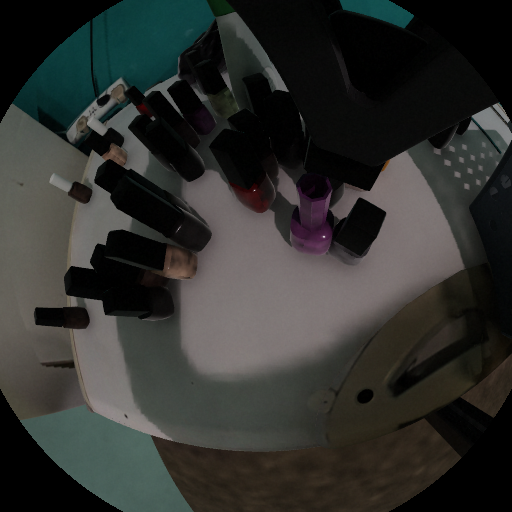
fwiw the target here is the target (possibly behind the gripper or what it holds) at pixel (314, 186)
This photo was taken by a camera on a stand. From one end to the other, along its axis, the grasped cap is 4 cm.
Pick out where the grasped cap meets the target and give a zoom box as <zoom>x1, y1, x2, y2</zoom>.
<zoom>210, 60, 450, 300</zoom>
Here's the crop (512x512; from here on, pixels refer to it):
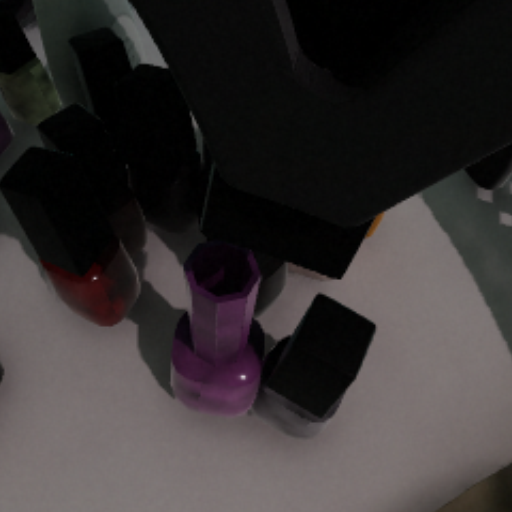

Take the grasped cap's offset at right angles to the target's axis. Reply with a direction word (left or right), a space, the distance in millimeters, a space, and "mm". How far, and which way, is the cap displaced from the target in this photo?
right 8.6 mm

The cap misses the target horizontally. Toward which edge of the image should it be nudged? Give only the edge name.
left

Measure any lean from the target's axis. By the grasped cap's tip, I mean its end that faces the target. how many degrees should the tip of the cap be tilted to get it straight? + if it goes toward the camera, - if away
-6°

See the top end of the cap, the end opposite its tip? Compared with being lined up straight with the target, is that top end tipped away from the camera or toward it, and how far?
Away from the camera, 6 degrees.

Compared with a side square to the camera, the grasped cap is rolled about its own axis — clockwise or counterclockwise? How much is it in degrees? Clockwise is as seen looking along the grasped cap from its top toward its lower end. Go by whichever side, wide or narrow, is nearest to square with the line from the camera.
Counterclockwise, 6 degrees

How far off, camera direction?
3.5 mm too close to the camera.

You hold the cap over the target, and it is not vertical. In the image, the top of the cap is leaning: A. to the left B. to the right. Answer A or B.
B
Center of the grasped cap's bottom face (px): (282, 205)
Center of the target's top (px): (222, 268)
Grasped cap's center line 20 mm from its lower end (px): (321, 84)
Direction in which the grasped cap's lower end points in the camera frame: [0.10, 0.27, 0.96]
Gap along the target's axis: 25.1 mm
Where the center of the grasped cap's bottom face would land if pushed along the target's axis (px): (264, 291)
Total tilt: 9 degrees
